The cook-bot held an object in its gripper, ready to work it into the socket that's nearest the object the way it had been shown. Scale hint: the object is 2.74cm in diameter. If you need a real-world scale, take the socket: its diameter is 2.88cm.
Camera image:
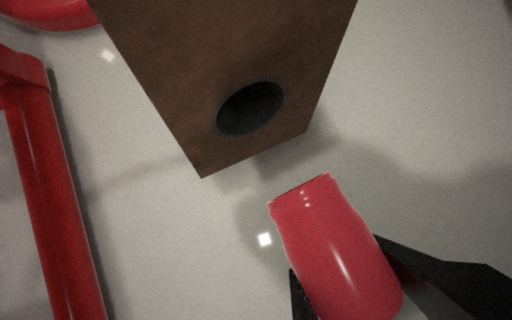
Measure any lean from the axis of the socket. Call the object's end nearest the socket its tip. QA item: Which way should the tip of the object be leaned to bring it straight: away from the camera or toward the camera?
The tip should be leaned 13.0° away from the camera.
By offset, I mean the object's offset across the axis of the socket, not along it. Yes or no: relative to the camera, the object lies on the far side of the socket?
Yes
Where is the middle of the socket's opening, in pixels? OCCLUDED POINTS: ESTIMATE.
(250, 111)
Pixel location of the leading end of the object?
(296, 187)
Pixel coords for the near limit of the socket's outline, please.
(238, 90)
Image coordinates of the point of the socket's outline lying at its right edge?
(283, 91)
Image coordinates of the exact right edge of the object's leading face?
(328, 171)
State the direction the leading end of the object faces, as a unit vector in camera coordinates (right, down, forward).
[-0.46, -0.87, 0.15]
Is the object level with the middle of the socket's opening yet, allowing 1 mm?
no
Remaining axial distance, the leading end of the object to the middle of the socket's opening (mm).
34 mm
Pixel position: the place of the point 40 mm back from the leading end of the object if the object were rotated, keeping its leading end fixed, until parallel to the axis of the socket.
(370, 313)
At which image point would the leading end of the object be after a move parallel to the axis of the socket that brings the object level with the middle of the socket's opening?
(252, 113)
